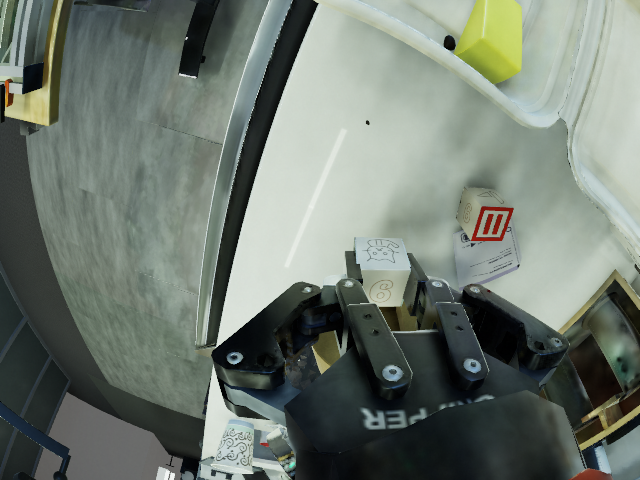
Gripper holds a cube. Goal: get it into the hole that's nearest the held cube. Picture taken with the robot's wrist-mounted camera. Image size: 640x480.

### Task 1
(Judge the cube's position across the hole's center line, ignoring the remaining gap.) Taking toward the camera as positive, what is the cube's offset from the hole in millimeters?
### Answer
-2.5 mm
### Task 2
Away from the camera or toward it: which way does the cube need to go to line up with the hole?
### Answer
toward
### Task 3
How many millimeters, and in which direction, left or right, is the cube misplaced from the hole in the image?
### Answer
1.2 mm, left
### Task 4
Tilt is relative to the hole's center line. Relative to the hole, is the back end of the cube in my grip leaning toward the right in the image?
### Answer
Yes
